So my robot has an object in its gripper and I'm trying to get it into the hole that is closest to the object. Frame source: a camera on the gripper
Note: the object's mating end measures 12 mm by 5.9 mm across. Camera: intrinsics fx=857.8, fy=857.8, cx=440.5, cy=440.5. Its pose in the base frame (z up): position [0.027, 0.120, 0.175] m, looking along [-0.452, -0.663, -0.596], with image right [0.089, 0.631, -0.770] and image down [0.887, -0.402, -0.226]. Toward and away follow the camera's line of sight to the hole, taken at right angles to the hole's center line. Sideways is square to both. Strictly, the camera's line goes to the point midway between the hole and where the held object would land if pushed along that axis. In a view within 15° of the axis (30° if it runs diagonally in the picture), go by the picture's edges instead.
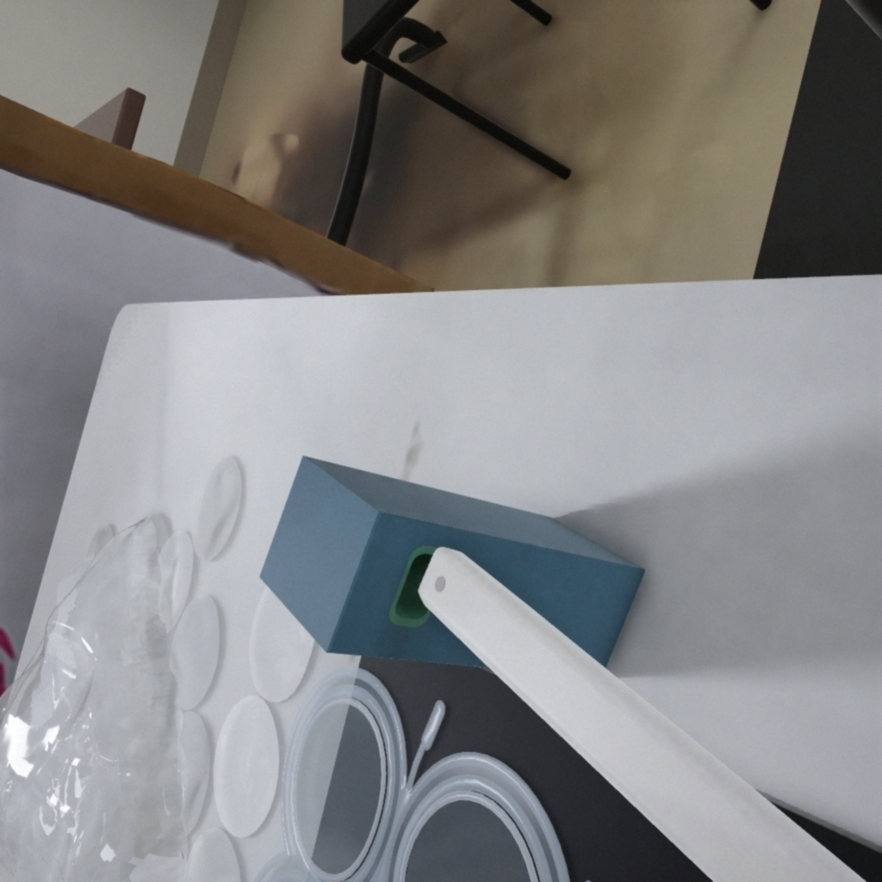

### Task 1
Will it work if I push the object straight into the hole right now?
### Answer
No. Swing the object's back end 2° up in the image, pivoting on its leading end. Shift the object 4.2 mm down in the image and 7.9 mm away from the camera. Then guide it straight in.

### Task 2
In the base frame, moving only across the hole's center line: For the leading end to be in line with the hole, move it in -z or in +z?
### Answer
-z

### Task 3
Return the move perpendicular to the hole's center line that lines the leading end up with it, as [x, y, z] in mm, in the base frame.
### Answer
[5.2, -4.6, -5.7]

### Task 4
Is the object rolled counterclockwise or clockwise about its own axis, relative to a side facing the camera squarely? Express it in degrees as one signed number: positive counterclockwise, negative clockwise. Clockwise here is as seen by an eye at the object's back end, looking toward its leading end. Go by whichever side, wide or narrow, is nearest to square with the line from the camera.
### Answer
22

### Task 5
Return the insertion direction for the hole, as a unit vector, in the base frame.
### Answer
[-0.66, -0.75, 0.00]

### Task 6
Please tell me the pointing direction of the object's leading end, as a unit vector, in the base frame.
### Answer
[-0.69, -0.73, -0.03]
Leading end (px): (433,570)
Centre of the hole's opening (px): (420,586)
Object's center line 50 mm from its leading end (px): (603,718)
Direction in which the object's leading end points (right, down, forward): [-0.50, -0.31, 0.81]
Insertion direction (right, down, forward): [-0.53, -0.28, 0.80]
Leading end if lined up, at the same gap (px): (443,606)
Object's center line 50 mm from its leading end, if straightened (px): (613,708)
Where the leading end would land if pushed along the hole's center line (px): (409,551)
